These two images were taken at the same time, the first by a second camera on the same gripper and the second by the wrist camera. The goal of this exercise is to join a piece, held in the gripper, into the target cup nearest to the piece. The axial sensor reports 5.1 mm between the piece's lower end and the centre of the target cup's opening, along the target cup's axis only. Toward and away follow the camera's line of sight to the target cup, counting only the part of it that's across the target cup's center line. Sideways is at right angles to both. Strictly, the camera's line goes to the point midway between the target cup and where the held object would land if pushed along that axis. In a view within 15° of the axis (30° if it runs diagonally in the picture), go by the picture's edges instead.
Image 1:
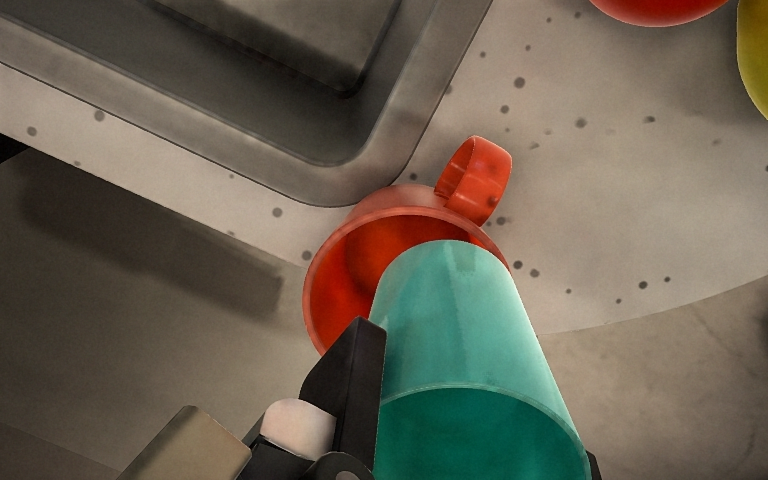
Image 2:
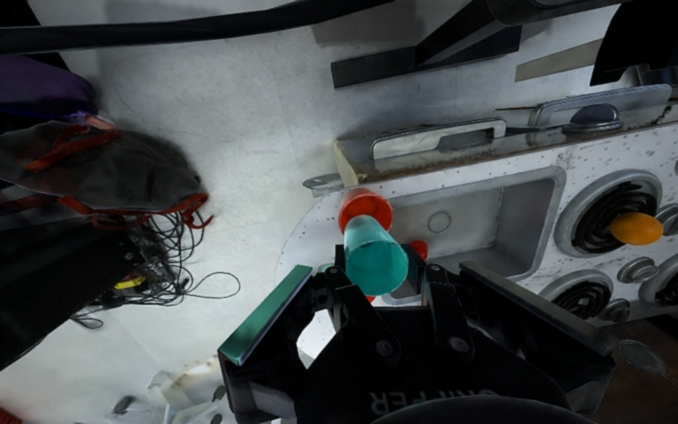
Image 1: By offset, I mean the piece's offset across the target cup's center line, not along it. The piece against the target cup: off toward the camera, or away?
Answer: toward the camera
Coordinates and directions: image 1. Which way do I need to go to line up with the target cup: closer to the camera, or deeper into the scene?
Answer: Deeper into the scene.
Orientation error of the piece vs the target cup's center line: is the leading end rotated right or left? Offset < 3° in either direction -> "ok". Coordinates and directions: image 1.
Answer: ok
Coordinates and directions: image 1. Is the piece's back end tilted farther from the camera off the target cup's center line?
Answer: Yes
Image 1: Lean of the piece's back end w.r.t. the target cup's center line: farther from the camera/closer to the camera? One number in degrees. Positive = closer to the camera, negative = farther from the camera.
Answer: -5
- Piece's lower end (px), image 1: (445, 300)
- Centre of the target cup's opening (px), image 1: (408, 308)
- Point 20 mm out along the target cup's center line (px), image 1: (408, 345)
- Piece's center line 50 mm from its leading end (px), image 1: (452, 431)
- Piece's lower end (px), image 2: (362, 231)
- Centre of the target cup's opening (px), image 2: (366, 220)
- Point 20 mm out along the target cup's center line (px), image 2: (370, 229)
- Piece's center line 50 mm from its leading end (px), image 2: (372, 257)
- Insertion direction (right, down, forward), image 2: [-0.09, -0.41, 0.91]
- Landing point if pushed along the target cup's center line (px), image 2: (361, 228)
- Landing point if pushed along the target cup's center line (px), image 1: (444, 291)
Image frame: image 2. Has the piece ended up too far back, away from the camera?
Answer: Yes
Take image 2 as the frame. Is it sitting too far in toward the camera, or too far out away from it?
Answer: Too far out away from it
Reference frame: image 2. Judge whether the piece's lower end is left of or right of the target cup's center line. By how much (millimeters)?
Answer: Left, 8 mm
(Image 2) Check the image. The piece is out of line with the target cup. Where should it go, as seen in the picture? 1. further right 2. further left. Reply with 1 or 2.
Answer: 1
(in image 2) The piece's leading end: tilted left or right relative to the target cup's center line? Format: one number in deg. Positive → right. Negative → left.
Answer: 0
